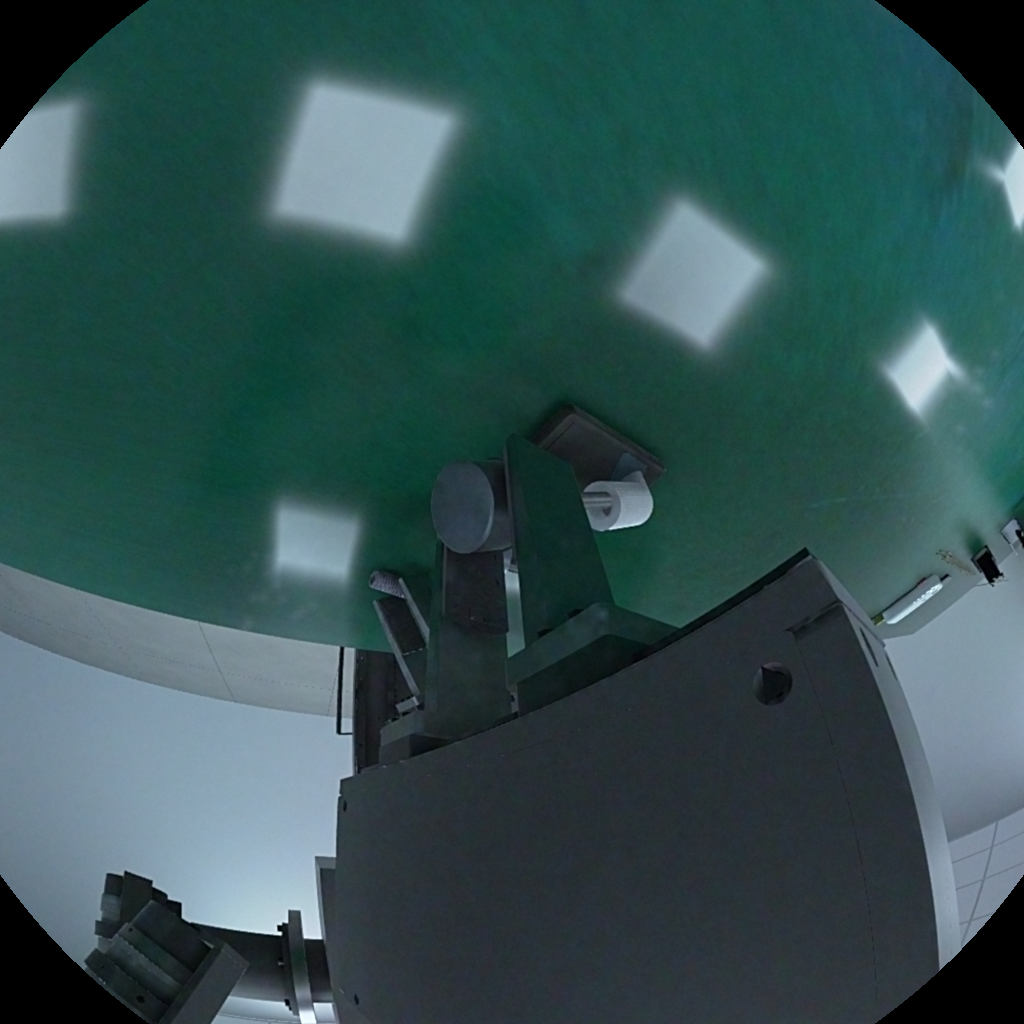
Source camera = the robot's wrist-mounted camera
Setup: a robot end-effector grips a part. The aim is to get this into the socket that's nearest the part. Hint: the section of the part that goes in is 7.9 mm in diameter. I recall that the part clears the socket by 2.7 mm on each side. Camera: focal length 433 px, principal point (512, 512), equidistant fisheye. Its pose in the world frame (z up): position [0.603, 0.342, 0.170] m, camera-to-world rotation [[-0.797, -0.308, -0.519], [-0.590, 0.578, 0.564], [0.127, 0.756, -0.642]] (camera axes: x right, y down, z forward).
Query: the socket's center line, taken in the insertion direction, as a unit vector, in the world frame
[-0.90, 0.00, -0.43]

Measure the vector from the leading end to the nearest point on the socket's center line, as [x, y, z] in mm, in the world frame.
[-0.2, 4.2, 0.5]

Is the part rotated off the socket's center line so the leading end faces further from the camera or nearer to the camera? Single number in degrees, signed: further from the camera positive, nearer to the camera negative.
1

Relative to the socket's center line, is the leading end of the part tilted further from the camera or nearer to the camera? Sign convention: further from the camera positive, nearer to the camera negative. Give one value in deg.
1

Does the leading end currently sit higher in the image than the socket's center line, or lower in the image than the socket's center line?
higher

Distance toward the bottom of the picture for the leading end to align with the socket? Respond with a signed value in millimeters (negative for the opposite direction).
2.7

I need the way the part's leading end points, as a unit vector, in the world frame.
[-0.90, 0.01, -0.43]

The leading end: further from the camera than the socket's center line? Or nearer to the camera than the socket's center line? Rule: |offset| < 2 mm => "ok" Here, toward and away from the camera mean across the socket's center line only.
nearer

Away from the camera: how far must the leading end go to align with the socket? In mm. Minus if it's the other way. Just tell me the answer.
3.2

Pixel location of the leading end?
(604, 499)

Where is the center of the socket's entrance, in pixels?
(599, 506)

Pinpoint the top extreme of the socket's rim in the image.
(598, 491)

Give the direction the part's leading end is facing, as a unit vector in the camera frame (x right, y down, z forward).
[0.66, -0.04, 0.75]

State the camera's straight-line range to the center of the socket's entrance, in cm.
20.9 cm

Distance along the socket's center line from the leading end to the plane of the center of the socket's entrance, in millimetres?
0.4 mm

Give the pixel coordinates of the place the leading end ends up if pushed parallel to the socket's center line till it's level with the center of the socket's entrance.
(605, 499)
